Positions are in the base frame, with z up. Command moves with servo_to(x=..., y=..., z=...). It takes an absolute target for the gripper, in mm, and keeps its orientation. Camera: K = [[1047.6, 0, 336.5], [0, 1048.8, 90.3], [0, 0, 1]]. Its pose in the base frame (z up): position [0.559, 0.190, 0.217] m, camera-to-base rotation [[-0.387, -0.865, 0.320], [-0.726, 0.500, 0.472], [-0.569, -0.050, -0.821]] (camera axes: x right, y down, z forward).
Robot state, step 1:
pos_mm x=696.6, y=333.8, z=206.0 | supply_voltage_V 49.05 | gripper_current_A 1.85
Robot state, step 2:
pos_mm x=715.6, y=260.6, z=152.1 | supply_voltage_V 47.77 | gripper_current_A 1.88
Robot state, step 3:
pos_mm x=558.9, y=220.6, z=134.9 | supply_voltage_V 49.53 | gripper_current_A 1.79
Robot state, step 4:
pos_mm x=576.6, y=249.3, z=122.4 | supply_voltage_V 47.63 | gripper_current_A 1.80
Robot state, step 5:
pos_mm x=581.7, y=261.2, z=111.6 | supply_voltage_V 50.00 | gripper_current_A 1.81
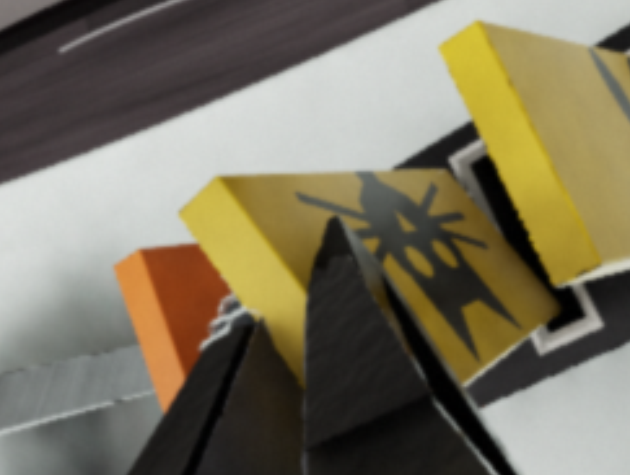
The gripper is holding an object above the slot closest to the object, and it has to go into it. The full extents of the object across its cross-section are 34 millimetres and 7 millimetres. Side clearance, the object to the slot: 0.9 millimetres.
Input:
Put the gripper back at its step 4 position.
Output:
servo_to(x=576.6, y=249.3, z=122.4)
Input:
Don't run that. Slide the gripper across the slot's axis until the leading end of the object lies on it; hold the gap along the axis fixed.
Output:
servo_to(x=581.1, y=256.4, z=111.6)
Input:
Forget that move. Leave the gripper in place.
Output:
servo_to(x=581.7, y=261.2, z=111.6)
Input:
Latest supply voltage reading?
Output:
50.00 V
